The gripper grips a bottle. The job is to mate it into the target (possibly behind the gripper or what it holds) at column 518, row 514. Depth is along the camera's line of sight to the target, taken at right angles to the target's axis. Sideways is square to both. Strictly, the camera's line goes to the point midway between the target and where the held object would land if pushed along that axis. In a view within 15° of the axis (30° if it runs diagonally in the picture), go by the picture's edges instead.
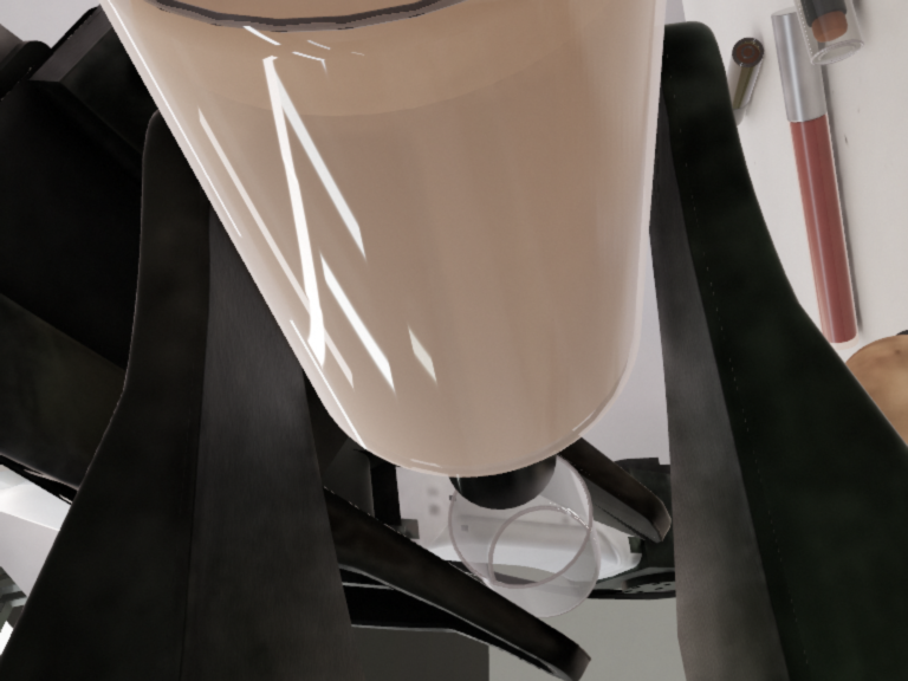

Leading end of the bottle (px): (501, 460)
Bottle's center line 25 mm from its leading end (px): (484, 381)
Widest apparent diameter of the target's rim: 140 px
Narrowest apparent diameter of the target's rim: 131 px
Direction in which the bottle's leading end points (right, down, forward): [0.13, 0.50, 0.86]
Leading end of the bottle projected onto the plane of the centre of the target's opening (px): (514, 486)
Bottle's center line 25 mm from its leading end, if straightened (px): (464, 388)
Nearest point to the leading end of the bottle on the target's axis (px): (505, 490)
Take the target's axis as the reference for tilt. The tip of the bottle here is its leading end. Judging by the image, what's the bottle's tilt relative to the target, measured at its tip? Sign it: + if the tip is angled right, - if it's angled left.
-6°
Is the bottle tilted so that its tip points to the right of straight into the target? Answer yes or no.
no
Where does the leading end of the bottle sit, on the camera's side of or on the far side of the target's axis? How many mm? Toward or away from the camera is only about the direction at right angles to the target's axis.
4.4 mm to the far side
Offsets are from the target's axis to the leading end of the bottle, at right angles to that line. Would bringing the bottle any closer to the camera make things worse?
No
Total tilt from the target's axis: 6 deg
